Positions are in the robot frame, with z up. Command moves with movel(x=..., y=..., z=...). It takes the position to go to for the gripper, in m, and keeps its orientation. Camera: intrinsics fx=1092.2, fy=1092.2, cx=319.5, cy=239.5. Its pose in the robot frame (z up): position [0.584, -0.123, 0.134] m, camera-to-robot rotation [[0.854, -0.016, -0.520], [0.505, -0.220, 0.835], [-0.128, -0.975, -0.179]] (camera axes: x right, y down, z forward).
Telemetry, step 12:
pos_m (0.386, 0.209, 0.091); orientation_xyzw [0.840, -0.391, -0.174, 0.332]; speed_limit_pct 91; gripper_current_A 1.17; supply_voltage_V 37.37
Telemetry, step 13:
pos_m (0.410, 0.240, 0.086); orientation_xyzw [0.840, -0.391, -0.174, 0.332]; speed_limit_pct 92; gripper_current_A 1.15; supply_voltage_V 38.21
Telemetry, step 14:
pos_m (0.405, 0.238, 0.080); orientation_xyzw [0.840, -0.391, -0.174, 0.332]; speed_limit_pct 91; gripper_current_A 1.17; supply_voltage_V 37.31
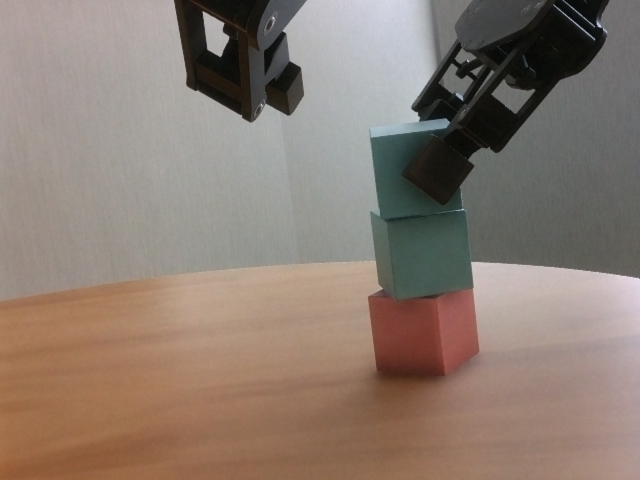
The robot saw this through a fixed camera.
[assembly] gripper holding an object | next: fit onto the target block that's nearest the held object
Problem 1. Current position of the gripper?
(0.405, 0.238, 0.080)
